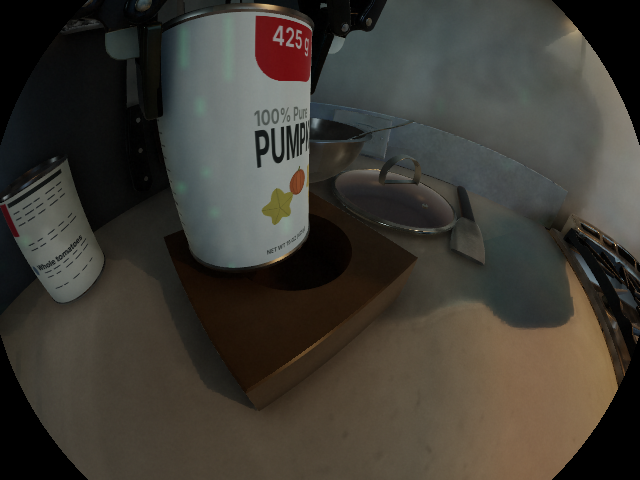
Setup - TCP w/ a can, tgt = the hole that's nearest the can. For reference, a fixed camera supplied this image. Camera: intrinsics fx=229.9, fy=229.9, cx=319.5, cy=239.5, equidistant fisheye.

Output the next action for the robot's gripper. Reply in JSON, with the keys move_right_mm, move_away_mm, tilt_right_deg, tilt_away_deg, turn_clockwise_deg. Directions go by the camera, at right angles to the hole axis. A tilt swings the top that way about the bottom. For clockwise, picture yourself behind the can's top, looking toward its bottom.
{"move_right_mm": 26.3, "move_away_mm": -5.4, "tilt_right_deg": 4, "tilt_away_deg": -1, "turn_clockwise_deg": 0}
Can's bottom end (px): (248, 229)
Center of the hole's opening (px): (290, 242)
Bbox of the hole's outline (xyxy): [229, 211, 351, 290]
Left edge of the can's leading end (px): (191, 235)
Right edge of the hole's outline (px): (349, 240)
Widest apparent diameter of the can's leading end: 122 px
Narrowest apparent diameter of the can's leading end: 70 px
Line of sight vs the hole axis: 51 degrees
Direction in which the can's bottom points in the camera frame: [-0.03, 0.80, 0.60]
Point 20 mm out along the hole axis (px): (292, 215)
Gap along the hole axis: 7.4 mm
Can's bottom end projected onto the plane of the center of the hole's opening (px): (248, 238)
